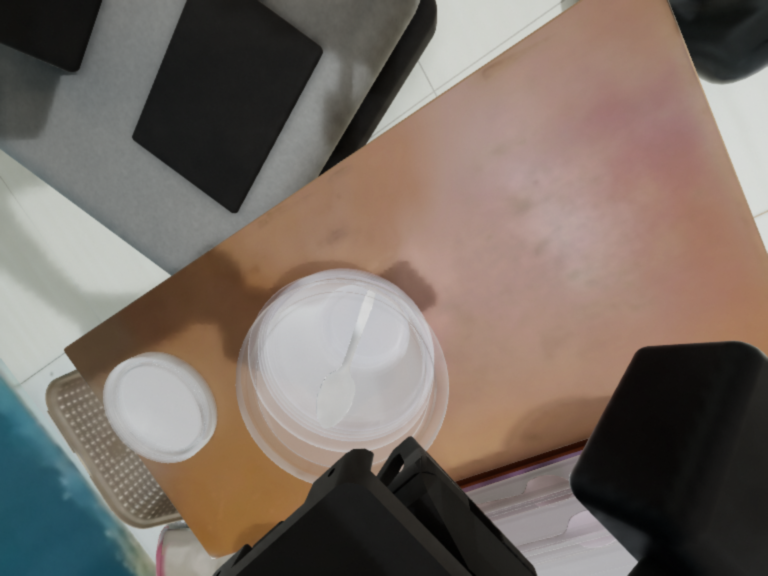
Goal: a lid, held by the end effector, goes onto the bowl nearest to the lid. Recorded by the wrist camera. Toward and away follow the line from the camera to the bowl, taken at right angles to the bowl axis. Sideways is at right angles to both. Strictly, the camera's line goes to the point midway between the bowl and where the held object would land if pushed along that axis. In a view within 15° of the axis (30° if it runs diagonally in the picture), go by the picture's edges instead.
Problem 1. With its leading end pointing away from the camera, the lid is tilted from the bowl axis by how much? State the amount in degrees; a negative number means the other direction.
9

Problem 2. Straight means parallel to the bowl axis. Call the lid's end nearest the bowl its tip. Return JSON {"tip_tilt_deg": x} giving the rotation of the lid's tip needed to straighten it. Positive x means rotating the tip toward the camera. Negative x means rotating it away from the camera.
{"tip_tilt_deg": 9}

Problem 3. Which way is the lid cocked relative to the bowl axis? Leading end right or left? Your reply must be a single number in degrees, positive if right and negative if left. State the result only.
-1
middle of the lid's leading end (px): (342, 382)
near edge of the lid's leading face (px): (396, 294)
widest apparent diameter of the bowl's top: 192 px
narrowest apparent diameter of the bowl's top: 170 px
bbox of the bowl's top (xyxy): [247, 274, 433, 453]
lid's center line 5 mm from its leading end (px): (340, 386)
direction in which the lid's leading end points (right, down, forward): [0.06, -0.08, 0.99]
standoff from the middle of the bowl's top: 9.8 mm
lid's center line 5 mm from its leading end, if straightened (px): (339, 387)
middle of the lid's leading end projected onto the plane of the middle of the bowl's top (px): (346, 374)
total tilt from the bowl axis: 9°
